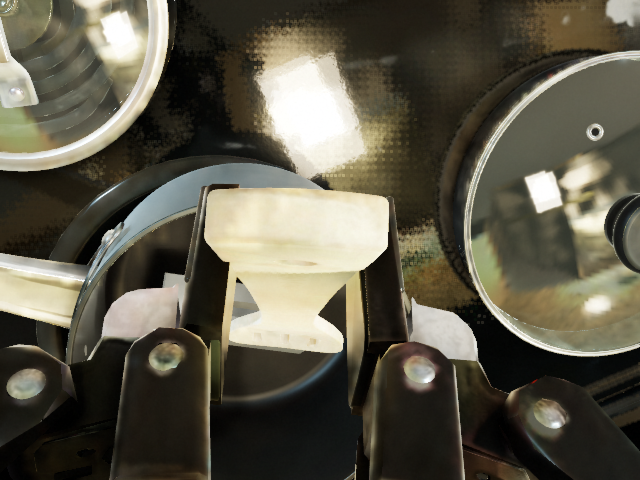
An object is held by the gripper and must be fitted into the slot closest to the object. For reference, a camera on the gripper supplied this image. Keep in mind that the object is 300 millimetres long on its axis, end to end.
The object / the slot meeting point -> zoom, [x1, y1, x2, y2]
[160, 100, 540, 480]
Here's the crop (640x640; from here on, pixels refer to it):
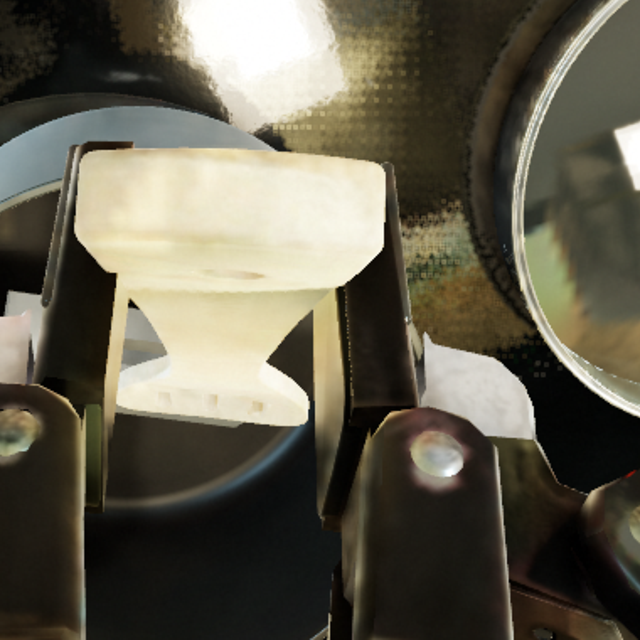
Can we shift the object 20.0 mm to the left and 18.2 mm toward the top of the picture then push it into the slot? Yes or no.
No. Swing the object's back end 9° to the right and 3° toward the top of the picture, pivoting on its leading end. Then make that move, and slide it straight in.
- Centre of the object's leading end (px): (208, 409)
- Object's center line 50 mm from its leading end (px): (210, 397)
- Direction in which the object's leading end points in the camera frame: [-0.06, 0.21, 0.98]
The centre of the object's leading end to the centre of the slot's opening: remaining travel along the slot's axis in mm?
Can't tell exactly from nearly end-on: probably 0 to 20 mm. A look from the side would settle it.
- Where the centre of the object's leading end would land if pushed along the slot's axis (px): (207, 410)
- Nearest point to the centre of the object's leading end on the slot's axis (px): (149, 352)
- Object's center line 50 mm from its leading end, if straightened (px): (236, 389)
